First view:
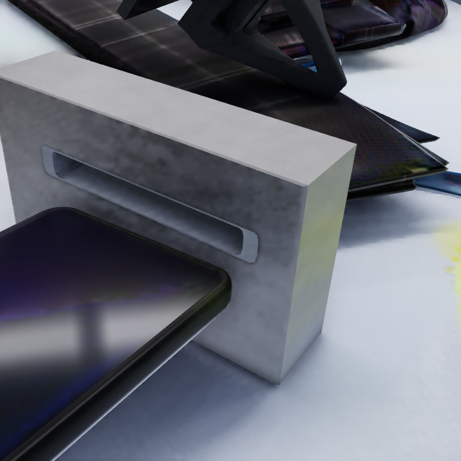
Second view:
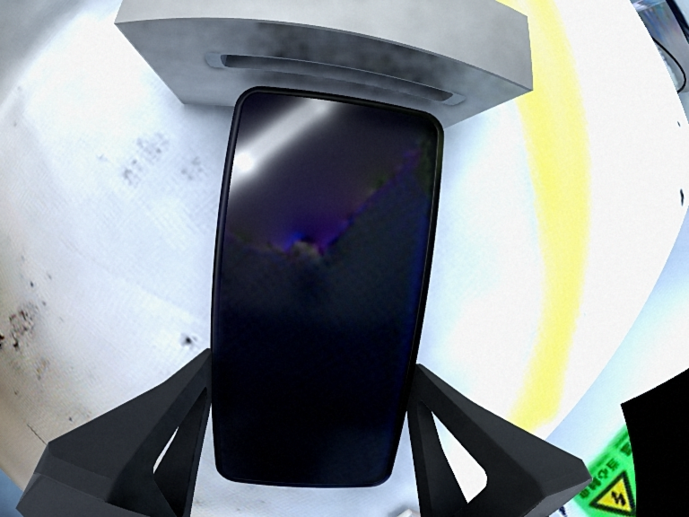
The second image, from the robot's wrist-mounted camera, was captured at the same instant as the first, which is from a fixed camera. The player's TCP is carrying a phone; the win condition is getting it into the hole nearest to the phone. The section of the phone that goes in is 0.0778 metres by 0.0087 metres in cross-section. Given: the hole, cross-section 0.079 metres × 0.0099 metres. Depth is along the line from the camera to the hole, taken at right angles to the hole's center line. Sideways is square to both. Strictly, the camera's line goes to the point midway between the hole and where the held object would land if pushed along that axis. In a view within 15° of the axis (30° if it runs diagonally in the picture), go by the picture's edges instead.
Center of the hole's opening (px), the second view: [340, 73]
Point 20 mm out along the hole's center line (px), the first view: [95, 227]
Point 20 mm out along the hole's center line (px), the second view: [333, 129]

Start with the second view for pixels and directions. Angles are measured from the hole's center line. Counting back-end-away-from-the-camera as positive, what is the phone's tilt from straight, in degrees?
-2 degrees

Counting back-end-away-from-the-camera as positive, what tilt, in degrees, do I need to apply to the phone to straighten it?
2 degrees
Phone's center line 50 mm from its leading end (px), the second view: [328, 232]
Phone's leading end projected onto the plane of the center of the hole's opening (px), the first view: [151, 239]

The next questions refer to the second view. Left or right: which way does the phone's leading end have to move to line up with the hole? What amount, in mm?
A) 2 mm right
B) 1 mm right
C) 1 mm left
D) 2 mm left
D

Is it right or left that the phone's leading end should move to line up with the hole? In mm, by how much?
Left, 2 mm
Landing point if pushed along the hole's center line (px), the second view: [345, 90]
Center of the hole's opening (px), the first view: [139, 200]
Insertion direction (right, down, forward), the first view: [0.55, -0.45, 0.70]

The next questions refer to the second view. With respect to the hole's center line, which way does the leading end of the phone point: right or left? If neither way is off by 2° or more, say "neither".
neither

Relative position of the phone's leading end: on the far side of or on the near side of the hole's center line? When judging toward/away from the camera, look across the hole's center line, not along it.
Far side

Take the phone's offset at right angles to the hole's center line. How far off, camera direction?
14 mm too far from the camera.
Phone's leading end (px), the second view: [344, 98]

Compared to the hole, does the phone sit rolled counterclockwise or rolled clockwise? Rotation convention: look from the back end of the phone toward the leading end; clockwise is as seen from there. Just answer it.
Counterclockwise
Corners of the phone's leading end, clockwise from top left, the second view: [249, 83], [437, 112], [429, 119], [252, 92]
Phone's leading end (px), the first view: [144, 244]
